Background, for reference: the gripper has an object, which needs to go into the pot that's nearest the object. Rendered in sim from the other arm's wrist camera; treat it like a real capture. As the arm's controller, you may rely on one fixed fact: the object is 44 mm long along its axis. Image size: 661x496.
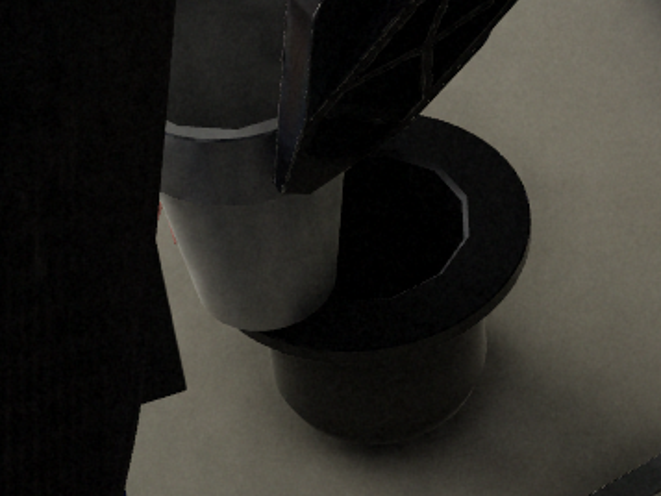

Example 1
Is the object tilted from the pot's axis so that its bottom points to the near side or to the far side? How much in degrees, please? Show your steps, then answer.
If it were straight, the object would be seen about 44° from end-on
It's seen about 43° from end-on
Its tail end leans 44 - 43 = 1° to the near side, so its bottom points to the far side
Final answer: 1° to the far side
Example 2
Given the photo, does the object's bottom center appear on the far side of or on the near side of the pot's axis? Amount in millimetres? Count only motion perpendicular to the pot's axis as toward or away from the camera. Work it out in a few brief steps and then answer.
Bottom at (267, 279), pot at (363, 222)
Gap along the axis ≈ 1.2 mm
Pushed straight in, it lands at (268, 284)
Its miss has a component of 46.4 px to the near side
Scale that way ≈ 4.88 px/mm
Offset = 46.4 / 4.88 = 9.5 mm
Final answer: 9.5 mm to the near side
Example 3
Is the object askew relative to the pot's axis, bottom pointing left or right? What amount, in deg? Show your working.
Bottom at (267, 279)
30 mm back along its center line: (244, 129)
If it were straight, that would be at (242, 127)
The difference has a component of 1.9 px right
At about 7.48 px/mm, that's 1.9 / 7.48 = 0.3 mm
Its tail end leans asin(0.3 / 30) = 1° that way, so its bottom points left
Final answer: 1° left
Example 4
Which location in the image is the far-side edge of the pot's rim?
(352, 153)
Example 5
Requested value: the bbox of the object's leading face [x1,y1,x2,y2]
[196, 227, 337, 332]
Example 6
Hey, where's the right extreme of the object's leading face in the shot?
(337, 268)
